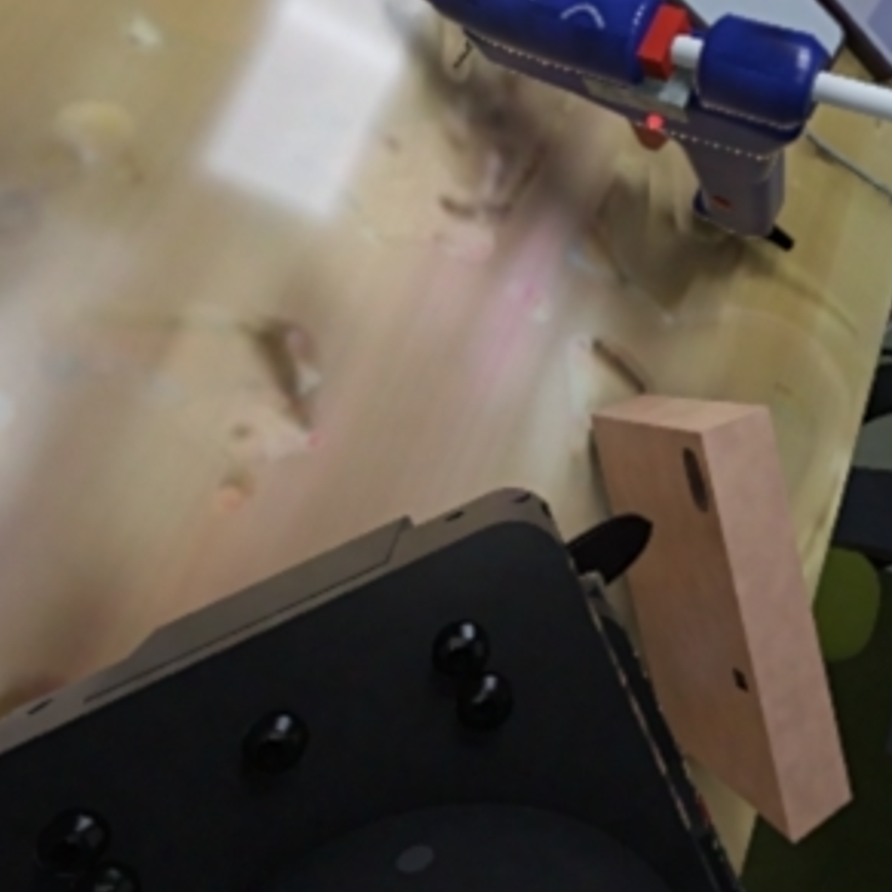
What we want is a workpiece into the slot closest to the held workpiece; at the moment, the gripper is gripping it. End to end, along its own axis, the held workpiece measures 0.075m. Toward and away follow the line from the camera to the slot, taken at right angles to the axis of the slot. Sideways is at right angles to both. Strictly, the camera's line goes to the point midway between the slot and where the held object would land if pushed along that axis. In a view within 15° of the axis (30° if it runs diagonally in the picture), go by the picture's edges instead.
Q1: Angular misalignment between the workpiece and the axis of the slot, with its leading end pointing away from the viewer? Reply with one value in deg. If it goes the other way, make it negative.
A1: 1
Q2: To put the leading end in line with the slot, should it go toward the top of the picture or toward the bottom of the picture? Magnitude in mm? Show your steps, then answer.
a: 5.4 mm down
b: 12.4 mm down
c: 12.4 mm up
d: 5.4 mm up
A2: Leading end at [647, 522], slot at [695, 480]
Gap along the axis ≈ 13.5 mm
Pushed straight in, it lands at [688, 504]
Its miss has a component of 20.0 px toward the bottom of the picture
Scale that way ≈ 3.72 px/mm
Offset = 20.0 / 3.72 = 5.4 mm
=> d
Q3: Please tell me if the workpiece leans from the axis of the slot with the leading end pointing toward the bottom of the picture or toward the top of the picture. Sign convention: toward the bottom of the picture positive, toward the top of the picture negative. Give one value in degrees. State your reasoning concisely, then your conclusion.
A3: Leading end at [647, 522]
20 mm back along its center line: [588, 562]
If it were straight, that would be at [582, 550]
The difference has a component of 12.8 px toward the bottom of the picture
At about 4.01 px/mm, that's 12.8 / 4.01 = 3.2 mm
Its back end leans asin(3.2 / 20) = 9° that way, so its leading end points toward the top of the picture
=> -9
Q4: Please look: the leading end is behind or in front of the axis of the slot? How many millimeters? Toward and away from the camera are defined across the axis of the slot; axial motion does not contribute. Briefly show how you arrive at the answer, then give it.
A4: Leading end at [647, 522], slot at [695, 480]
Gap along the axis ≈ 13.5 mm
Pushed straight in, it lands at [688, 504]
Its miss has a component of 16.0 px away from the viewer
Scale that way ≈ 1.71 px/mm
Offset = 16.0 / 1.71 = 9.4 mm
=> 9.4 mm behind
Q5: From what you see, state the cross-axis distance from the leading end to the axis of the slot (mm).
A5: 10.8
